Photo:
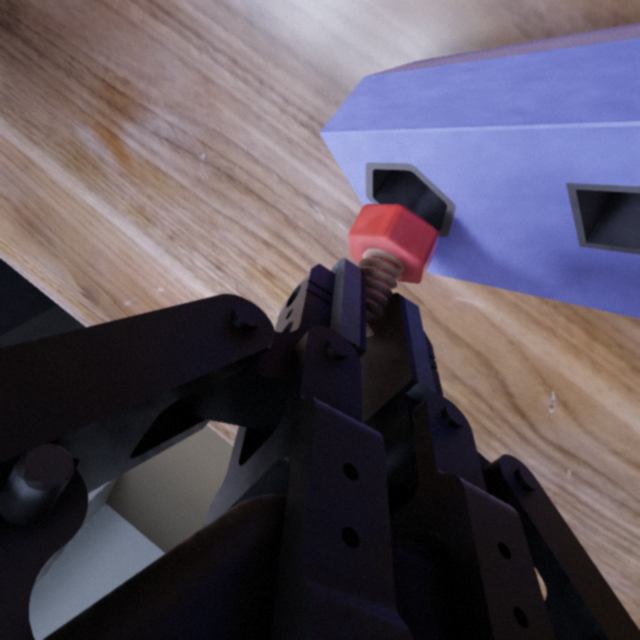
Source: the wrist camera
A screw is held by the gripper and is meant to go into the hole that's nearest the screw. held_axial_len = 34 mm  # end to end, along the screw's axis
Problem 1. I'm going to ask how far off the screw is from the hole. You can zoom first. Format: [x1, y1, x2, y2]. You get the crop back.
[290, 110, 530, 350]
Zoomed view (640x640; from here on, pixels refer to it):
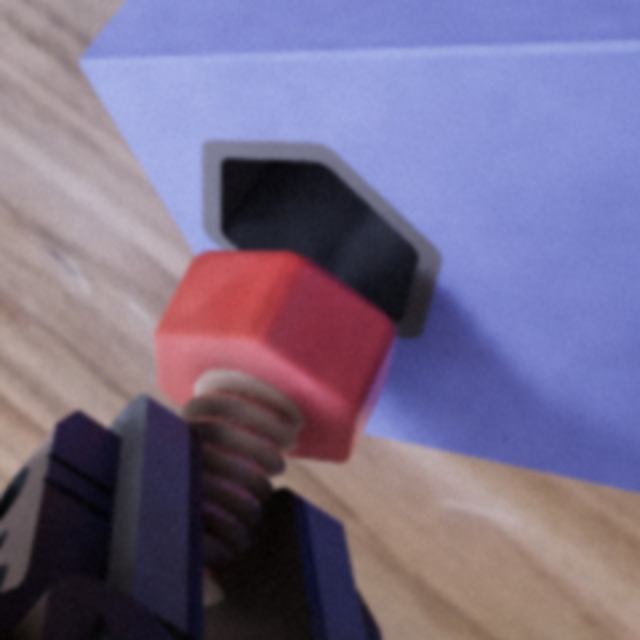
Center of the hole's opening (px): [313, 242]
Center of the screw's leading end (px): [297, 308]
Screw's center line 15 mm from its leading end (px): [240, 426]
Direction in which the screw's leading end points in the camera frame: [0.44, -0.86, 0.26]
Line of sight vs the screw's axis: 61.1 deg
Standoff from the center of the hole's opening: 0.0077 m
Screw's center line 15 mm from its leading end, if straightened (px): [222, 416]
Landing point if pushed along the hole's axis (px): [334, 255]
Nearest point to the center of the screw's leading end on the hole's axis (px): [276, 295]
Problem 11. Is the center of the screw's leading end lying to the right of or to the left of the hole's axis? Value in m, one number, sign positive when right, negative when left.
0.0026
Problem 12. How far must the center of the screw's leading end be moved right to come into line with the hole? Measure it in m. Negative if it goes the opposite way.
-0.0026
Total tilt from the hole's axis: 7.7 deg
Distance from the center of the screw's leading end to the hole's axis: 0.0026 m
